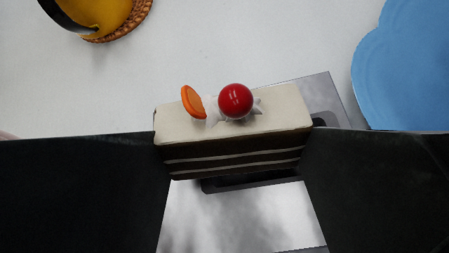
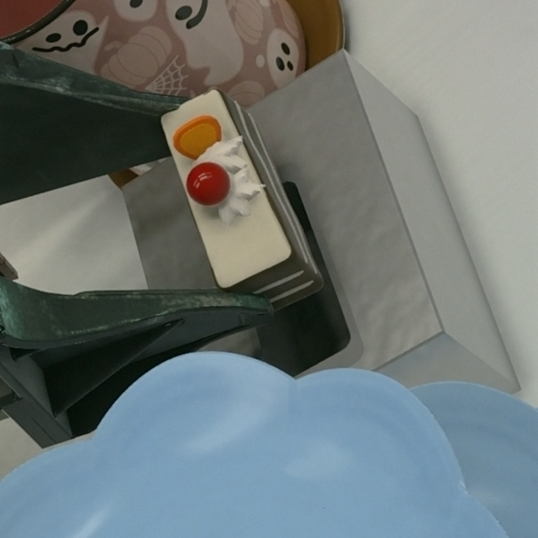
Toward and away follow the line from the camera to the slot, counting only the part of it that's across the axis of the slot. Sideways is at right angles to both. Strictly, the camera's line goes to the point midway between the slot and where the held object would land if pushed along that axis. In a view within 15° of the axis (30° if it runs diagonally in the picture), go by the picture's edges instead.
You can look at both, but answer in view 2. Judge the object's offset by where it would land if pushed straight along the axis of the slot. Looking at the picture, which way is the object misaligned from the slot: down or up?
Up

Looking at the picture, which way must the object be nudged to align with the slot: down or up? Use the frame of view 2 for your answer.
Down

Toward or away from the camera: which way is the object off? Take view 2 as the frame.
Away from the camera

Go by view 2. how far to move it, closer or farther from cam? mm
closer, 17 mm

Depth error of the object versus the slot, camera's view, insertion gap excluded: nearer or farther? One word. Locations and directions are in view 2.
farther

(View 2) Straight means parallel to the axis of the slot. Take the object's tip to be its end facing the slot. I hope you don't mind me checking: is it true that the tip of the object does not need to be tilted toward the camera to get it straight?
No

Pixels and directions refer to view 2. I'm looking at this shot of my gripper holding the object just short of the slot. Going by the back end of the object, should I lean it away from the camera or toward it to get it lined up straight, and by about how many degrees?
Away from the camera, 14°
